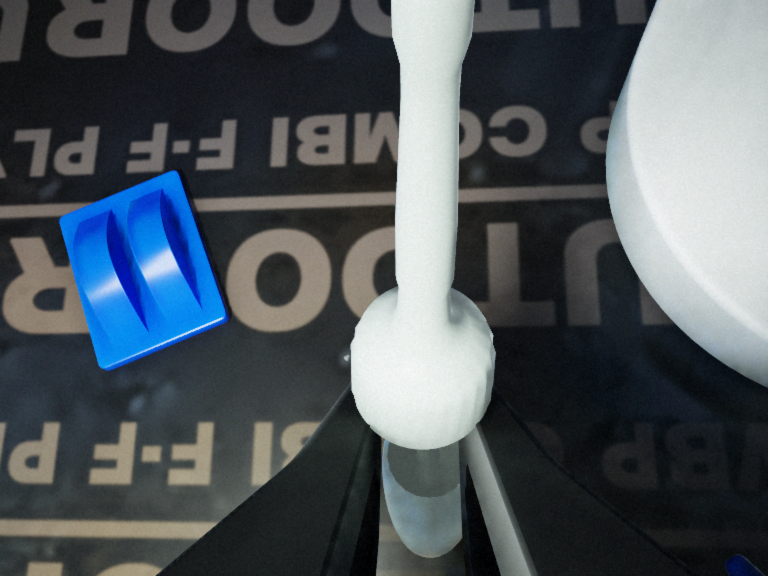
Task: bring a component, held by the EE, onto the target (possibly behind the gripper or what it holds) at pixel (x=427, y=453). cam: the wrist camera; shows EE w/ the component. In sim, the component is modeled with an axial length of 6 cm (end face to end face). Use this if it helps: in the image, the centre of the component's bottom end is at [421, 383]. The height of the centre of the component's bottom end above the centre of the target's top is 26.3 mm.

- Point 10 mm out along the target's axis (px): [424, 449]
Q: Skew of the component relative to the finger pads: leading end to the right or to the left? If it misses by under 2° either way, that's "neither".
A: neither
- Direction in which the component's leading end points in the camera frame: [0.03, 0.53, 0.85]
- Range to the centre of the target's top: 12.0 cm
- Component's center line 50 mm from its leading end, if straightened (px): [376, 264]
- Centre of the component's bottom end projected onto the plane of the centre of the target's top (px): [431, 407]
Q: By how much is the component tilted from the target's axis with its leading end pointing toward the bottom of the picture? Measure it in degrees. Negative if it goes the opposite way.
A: +16
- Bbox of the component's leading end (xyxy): [352, 322, 492, 451]
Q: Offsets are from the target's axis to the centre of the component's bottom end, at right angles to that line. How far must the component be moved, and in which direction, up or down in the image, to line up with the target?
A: 7.4 mm down
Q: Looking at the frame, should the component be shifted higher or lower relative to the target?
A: Lower
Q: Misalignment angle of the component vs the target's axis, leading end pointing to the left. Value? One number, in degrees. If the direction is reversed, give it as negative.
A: +4
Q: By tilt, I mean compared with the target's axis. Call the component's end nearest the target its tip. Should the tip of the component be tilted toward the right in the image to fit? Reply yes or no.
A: yes
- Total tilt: 16°
